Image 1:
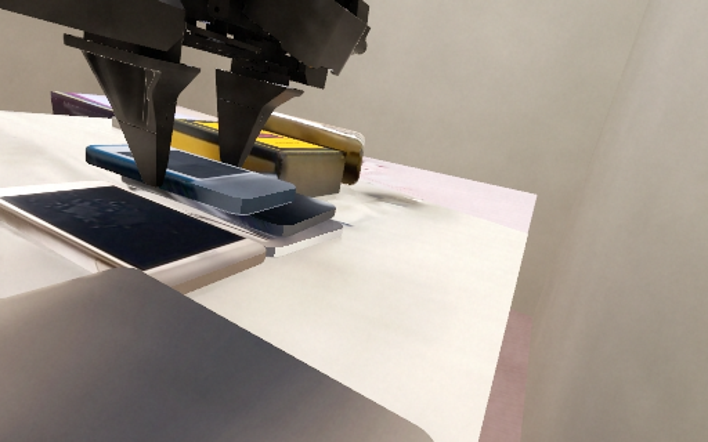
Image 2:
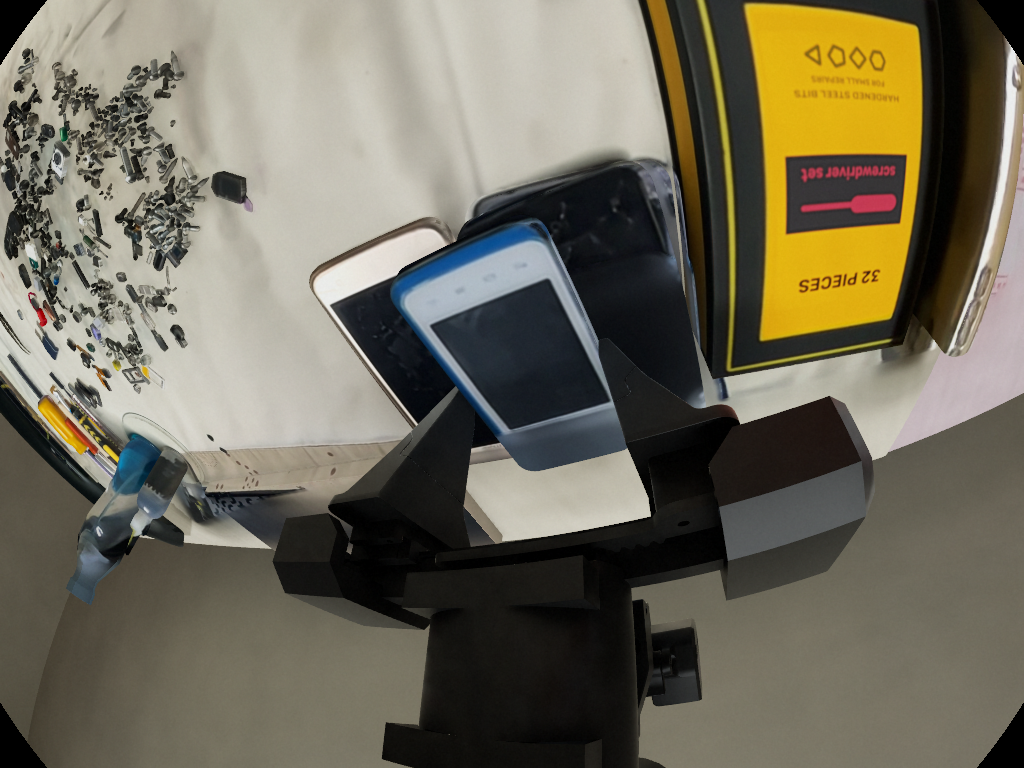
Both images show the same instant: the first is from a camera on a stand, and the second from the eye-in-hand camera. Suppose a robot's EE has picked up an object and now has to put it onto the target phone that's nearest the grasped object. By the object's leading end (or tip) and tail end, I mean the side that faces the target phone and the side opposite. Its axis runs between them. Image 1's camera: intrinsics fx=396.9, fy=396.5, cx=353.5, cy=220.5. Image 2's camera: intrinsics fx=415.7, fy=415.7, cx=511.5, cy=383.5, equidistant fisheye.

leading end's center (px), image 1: (192, 182)
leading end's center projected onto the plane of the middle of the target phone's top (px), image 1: (191, 191)
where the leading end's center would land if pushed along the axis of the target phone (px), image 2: (530, 353)
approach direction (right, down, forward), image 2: [0.07, -0.68, 0.73]
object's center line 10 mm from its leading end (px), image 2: (529, 378)
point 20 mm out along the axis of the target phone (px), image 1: (235, 160)
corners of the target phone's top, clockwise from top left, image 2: (446, 235), (646, 157), (709, 421), (575, 455)
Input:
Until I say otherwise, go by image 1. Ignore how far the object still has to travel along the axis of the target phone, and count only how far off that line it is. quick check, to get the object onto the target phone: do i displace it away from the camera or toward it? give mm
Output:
away from the camera, 20 mm
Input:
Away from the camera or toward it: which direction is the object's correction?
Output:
Away from the camera.
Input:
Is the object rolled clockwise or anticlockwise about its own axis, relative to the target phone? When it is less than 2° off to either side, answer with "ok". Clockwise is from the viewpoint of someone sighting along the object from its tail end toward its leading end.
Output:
ok
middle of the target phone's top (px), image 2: (605, 342)
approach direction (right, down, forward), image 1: [-0.19, 0.94, 0.28]
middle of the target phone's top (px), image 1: (232, 187)
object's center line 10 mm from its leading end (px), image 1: (193, 166)
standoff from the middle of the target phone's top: 6 mm
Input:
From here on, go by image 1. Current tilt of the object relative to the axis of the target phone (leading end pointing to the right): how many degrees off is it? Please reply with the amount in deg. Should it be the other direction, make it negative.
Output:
-0.6
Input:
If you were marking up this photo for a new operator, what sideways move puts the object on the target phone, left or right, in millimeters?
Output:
Right, 26 mm
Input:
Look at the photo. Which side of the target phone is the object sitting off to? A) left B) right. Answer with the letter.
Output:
A
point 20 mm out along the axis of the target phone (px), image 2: (610, 374)
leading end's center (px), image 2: (530, 362)
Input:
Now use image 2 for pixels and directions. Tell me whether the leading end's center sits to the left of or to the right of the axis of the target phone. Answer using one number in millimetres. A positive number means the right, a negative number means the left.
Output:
-33
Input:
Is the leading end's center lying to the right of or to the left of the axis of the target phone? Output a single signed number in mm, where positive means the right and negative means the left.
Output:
-33
